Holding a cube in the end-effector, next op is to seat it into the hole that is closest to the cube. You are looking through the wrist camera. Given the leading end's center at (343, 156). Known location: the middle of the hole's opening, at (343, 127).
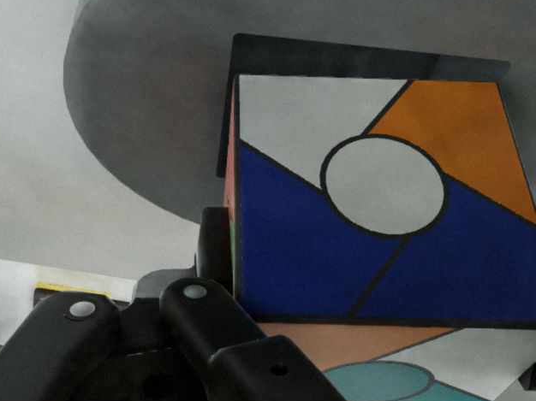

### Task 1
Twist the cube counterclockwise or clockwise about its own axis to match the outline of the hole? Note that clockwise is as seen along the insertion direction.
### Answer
Clockwise
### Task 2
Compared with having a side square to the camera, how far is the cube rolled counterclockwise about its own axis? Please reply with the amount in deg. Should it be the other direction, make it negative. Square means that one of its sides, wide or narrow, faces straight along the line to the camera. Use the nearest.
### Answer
-14
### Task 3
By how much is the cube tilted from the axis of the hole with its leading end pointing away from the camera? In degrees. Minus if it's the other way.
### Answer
3
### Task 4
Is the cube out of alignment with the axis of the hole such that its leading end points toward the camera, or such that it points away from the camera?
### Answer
Away
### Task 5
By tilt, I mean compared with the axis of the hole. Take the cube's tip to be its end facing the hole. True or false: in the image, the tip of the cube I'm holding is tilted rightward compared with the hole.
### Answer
False
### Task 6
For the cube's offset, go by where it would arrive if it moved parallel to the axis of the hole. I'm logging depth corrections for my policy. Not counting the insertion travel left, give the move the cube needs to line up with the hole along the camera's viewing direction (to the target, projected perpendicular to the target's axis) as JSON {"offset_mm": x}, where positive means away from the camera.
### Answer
{"offset_mm": -5.2}
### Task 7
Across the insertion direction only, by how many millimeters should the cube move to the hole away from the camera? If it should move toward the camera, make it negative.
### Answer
-5.2 mm
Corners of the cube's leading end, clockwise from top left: (233, 71), (500, 79), (427, 221), (222, 215)
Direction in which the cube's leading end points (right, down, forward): [0.02, -0.80, 0.59]
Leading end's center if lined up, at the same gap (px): (343, 144)
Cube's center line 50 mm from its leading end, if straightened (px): (346, 354)
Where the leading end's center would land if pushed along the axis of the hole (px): (343, 140)
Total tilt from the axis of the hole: 6°
